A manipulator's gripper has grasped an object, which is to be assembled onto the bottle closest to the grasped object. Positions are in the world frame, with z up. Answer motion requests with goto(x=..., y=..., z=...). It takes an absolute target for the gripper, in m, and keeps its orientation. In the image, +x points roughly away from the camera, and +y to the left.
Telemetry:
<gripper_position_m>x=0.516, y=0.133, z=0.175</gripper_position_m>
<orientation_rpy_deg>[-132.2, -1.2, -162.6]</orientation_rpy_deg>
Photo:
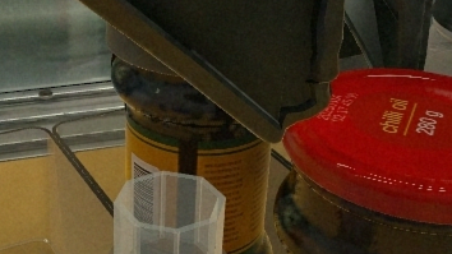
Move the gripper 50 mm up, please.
goto(x=0.516, y=0.133, z=0.225)
